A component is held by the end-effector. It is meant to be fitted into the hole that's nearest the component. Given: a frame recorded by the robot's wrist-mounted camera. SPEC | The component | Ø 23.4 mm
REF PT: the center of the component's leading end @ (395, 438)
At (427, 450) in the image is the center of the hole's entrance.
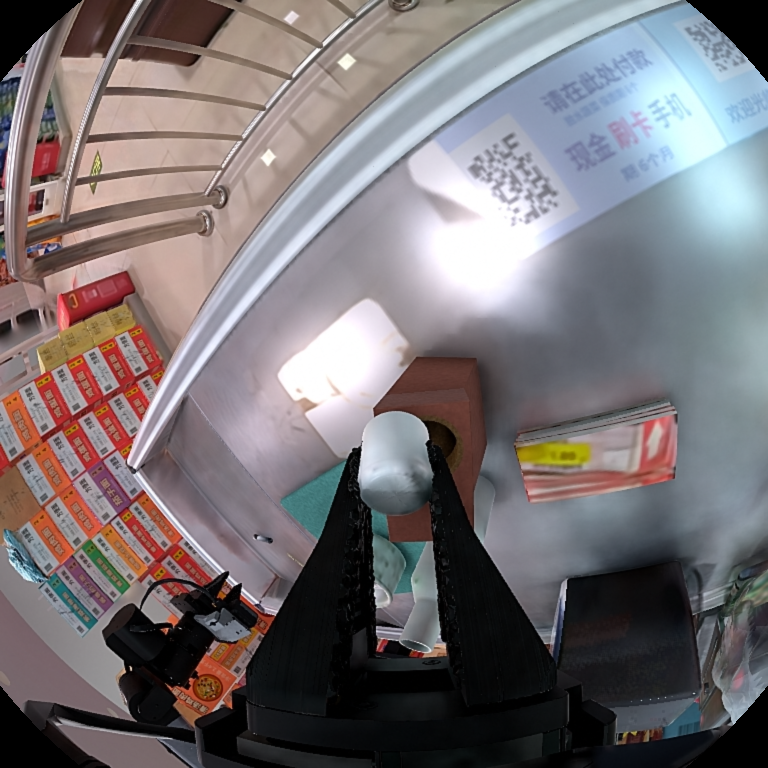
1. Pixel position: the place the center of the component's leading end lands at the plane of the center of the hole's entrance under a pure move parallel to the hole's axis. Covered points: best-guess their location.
(401, 425)
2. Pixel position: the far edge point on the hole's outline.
(420, 477)
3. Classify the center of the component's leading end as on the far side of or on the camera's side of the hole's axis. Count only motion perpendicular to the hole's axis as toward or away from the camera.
Camera's side
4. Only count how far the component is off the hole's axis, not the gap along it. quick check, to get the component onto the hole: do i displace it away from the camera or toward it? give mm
away from the camera, 8.0 mm
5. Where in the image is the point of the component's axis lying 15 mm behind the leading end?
(395, 467)
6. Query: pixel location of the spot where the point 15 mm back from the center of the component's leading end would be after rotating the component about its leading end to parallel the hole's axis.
(389, 453)
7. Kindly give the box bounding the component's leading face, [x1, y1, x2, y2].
[362, 411, 428, 463]
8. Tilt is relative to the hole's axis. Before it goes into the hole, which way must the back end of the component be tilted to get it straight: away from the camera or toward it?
The back end must be tilted 18.2° toward the camera.
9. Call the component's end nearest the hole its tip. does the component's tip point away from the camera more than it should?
no
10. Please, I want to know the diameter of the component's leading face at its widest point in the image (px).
66
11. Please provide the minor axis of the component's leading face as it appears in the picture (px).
52
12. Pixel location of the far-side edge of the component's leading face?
(388, 462)
